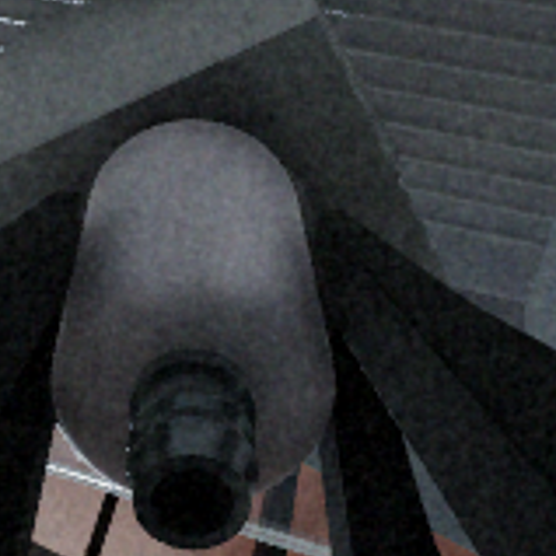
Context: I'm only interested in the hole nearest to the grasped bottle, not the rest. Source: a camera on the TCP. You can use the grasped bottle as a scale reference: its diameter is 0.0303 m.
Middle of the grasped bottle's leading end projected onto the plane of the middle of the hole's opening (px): (193, 206)
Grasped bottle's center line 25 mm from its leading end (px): (192, 321)
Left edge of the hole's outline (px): (95, 234)
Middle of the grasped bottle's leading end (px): (193, 210)
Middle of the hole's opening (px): (204, 232)
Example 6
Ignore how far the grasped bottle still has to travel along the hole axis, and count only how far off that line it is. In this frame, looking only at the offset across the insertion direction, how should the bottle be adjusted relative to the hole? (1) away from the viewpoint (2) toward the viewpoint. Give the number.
1
